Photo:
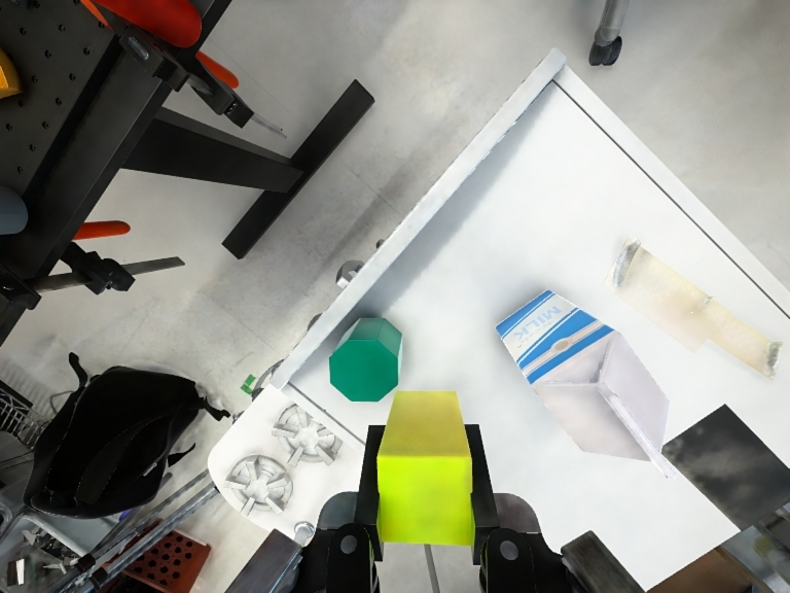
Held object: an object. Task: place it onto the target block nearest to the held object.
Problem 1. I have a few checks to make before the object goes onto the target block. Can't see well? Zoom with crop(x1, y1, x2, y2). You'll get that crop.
crop(240, 293, 540, 593)
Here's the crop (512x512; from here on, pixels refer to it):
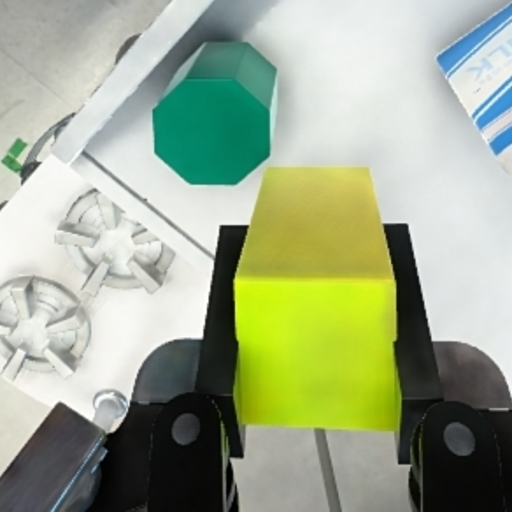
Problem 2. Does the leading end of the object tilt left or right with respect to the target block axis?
Right
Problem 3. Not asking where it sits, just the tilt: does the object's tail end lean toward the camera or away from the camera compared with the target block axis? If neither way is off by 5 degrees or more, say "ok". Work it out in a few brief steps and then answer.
Leading end at [318, 214]
50 mm back along its center line: [316, 321]
If it were straight, that would be at [320, 358]
The difference has a component of 32.5 px toward the camera
At about 4.13 px/mm, that's 32.5 / 4.13 = 7.9 mm
Its tail end leans asin(7.9 / 50) = 9° that way, so its leading end points away from the camera
Answer: Toward
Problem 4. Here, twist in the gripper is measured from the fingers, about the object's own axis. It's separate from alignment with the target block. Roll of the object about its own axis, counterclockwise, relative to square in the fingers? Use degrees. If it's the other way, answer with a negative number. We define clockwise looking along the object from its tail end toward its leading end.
-1
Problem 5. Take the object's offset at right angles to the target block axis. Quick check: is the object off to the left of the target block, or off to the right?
It's off to the right.
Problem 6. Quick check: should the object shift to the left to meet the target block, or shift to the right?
It should shift to the left.
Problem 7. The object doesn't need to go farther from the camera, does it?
No, it doesn't.
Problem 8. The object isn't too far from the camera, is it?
Yes, it is.
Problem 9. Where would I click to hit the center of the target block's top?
[211, 134]
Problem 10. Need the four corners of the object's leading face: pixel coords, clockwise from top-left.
[265, 165], [369, 165], [372, 264], [268, 262]
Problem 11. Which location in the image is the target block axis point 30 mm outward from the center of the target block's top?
[192, 185]
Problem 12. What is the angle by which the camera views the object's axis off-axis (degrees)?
24 degrees
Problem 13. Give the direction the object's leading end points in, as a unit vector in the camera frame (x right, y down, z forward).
[0.10, -0.08, 0.99]
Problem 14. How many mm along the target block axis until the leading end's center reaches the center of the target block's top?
19.2 mm
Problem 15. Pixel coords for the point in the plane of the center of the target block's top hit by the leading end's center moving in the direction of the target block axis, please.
[317, 179]
